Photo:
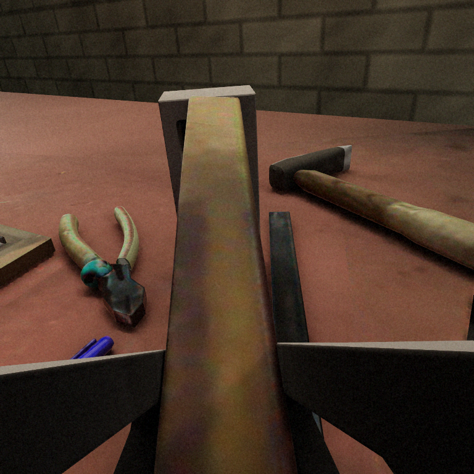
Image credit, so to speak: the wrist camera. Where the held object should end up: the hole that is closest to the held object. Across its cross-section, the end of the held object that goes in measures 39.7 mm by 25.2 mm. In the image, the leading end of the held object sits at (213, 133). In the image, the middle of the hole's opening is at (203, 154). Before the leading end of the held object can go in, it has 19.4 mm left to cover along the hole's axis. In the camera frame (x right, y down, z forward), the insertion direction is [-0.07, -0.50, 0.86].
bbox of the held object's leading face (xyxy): [188, 94, 239, 166]
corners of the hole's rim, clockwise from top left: (175, 120), (223, 116), (229, 185), (185, 188)
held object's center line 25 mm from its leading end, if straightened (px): (214, 146)
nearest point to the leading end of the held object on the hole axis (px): (203, 165)
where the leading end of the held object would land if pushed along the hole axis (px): (213, 124)
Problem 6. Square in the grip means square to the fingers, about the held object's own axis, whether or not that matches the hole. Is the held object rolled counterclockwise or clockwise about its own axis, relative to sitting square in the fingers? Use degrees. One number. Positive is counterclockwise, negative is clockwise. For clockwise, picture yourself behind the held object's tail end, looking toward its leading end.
-3
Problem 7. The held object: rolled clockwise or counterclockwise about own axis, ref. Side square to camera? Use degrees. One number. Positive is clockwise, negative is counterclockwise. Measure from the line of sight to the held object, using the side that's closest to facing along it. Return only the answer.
2
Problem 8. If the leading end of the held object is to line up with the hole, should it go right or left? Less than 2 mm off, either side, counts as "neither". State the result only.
left
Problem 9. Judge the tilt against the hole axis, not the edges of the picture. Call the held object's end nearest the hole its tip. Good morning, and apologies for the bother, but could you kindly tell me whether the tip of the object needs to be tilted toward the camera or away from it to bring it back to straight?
Away
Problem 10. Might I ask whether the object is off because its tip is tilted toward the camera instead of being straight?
Yes
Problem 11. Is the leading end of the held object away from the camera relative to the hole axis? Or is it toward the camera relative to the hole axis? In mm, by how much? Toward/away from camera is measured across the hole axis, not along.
17.3 mm toward
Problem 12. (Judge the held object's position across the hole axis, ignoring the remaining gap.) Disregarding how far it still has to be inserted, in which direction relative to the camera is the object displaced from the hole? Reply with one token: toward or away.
toward
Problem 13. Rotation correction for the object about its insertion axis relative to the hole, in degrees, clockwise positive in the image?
-6
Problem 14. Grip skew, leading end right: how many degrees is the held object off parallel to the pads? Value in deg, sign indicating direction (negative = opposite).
0
